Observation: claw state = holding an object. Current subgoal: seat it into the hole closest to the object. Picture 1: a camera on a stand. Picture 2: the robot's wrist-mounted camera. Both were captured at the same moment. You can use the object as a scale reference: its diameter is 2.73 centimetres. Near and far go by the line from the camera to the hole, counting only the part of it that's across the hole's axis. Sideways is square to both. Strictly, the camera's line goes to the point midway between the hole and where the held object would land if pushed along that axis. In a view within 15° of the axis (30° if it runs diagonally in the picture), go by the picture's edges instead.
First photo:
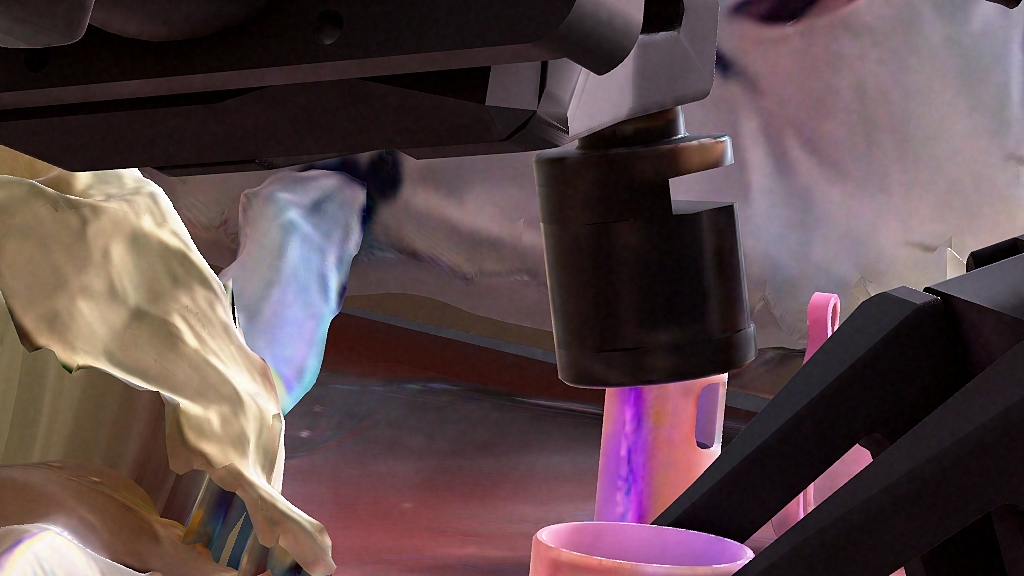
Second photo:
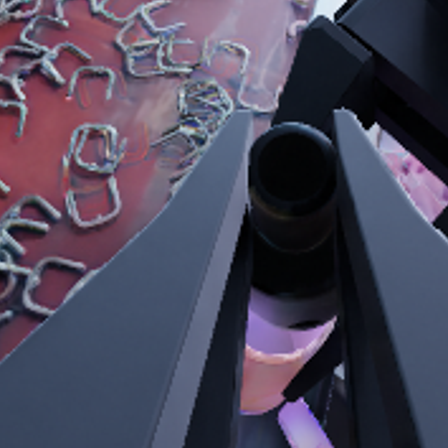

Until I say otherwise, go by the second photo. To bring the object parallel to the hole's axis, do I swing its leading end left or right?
Left
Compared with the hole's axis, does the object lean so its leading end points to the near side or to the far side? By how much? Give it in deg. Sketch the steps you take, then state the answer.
Leading end at (295, 259)
50 mm back along its center line: (292, 172)
If it were straight, that would be at (345, 140)
The difference has a component of 48.7 px to the near side
At about 5.7 px/mm, that's 48.7 / 5.7 = 8.5 mm
Its top leans asin(8.5 / 50) = 10° that way, so its leading end points to the far side
Answer: Far side, 10 deg
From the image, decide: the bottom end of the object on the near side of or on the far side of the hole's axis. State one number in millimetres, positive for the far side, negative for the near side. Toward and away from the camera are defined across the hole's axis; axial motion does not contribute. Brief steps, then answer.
The second photo: leading end at (295, 259), hole at (276, 289)
The first photo: leading end at (658, 371), hole at (644, 544)
Let g be the gap along the axis, d the offset away from the second photo's camera, and s the offset to the right in the second photo
s ≈ 1.4 mm
In the second photo it looks 6.8 mm out along the axis: 0.34 g + 0.94 d - 0.01 s = 6.8
In the first photo it looks 23.6 mm out along the axis: 0.98 g + 0.11 d - 0.14 s = 23.6
Solving: g = 24.5 mm, d = -1.6 mm
Answer: -1.6
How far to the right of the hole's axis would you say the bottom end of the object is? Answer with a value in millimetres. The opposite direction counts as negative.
1.4
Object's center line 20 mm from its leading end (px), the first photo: (641, 225)
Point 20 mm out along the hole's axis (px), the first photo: (658, 400)
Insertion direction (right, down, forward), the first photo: [-0.09, 0.99, 0.11]
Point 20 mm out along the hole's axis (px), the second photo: (289, 257)
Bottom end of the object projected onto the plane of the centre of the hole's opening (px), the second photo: (279, 297)
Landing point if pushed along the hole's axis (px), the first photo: (642, 546)
